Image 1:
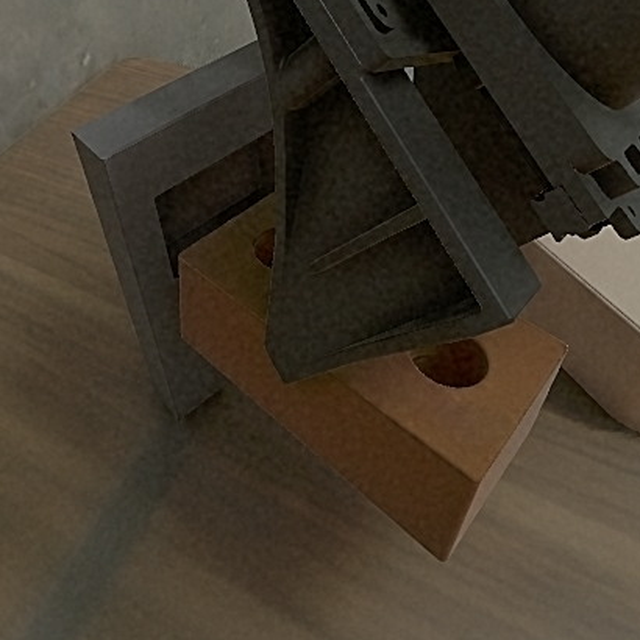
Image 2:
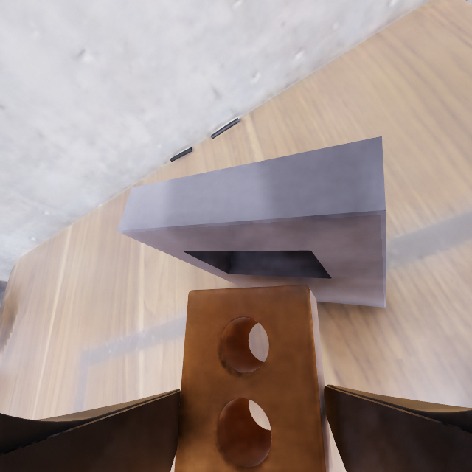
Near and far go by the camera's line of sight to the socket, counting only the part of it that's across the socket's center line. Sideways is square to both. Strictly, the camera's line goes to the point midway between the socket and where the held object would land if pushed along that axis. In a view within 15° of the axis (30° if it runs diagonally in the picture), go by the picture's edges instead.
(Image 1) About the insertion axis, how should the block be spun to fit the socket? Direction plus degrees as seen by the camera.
CCW 8°

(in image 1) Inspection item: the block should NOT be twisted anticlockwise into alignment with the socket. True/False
False

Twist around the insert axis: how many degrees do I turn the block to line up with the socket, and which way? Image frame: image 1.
8°, counterclockwise

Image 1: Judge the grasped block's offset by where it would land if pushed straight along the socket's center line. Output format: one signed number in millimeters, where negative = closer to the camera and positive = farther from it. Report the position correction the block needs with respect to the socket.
-10

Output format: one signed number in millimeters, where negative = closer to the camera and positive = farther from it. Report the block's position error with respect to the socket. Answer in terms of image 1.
10

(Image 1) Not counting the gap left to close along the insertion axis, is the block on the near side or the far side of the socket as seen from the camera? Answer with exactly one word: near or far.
far

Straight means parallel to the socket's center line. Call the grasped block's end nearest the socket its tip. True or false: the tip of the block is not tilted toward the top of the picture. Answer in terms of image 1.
True

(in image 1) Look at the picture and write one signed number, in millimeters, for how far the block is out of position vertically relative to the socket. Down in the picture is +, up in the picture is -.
+14 mm

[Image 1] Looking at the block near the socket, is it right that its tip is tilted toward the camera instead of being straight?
Yes

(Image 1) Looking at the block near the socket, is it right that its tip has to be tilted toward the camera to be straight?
No
